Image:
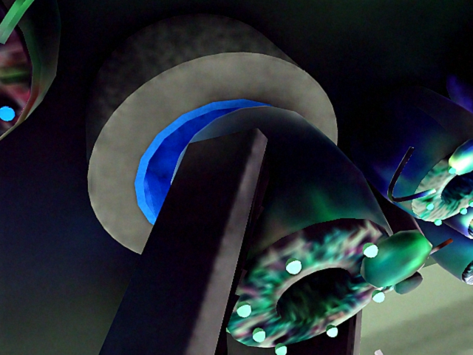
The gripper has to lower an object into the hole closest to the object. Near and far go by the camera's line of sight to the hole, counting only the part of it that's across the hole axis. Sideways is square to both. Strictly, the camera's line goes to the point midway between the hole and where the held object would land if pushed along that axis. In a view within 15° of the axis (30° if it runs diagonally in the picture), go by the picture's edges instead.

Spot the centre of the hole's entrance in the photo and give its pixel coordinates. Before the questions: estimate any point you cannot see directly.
[224, 179]
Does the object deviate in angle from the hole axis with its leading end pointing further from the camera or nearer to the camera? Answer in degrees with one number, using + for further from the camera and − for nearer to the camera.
1.1
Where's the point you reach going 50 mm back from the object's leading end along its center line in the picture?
[321, 308]
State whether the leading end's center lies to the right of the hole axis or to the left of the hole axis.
Right
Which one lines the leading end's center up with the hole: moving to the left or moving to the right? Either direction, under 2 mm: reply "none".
Left
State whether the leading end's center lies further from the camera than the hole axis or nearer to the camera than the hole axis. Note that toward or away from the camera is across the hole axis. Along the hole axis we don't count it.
Nearer
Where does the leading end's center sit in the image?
[247, 172]
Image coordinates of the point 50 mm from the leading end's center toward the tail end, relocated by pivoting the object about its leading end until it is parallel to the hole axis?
[325, 308]
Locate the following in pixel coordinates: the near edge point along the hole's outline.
[190, 119]
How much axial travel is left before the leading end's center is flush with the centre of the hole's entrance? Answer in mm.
4.7 mm
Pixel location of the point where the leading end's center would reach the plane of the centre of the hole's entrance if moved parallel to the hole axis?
[242, 164]
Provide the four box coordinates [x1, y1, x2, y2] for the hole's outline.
[144, 107, 297, 235]
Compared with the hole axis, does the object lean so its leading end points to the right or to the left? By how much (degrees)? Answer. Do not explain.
Right, 0.7°
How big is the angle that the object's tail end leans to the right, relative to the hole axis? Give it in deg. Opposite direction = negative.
-0.7
